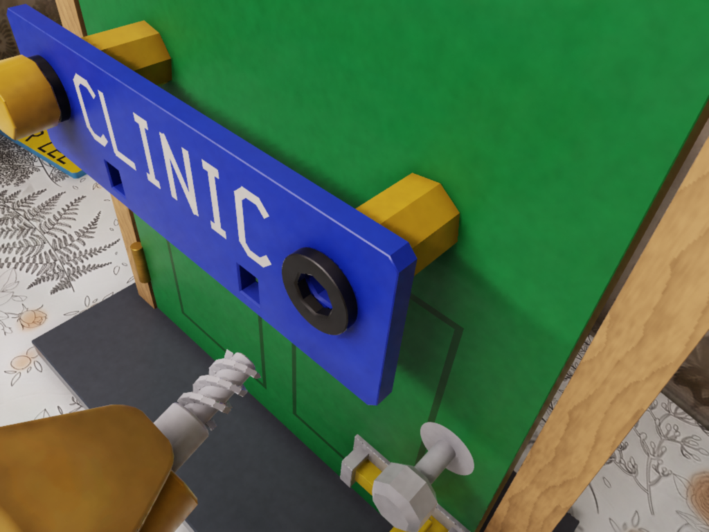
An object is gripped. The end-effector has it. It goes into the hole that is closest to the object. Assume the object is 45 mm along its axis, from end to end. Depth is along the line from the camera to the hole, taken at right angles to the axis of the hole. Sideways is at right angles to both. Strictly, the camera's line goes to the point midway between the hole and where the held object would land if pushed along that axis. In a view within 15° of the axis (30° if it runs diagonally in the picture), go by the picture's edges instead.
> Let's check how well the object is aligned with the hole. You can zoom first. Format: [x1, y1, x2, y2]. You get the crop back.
[110, 230, 400, 520]
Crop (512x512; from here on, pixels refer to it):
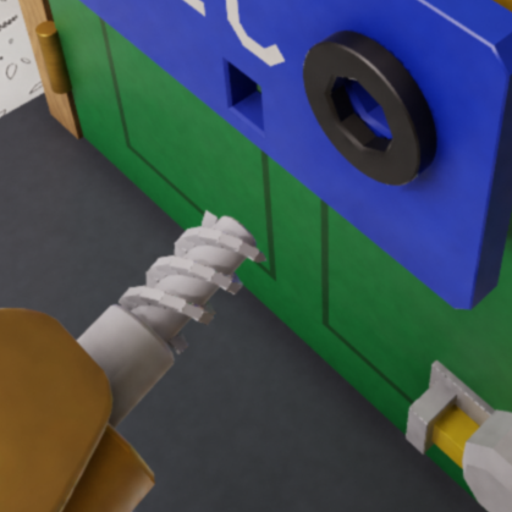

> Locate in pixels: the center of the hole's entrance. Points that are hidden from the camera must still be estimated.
(358,116)

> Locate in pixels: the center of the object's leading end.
(240,230)

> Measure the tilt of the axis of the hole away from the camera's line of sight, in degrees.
61

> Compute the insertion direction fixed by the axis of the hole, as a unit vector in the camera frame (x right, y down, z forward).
[0.68, -0.48, 0.56]

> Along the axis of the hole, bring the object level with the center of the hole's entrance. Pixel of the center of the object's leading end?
(372,134)

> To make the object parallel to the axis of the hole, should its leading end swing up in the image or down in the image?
down

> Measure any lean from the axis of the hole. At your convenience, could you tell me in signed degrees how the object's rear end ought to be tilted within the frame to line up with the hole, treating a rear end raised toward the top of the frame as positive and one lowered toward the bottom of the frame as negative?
+10°

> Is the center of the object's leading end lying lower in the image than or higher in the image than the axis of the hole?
lower

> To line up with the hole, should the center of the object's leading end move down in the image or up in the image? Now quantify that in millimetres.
3.3 mm up
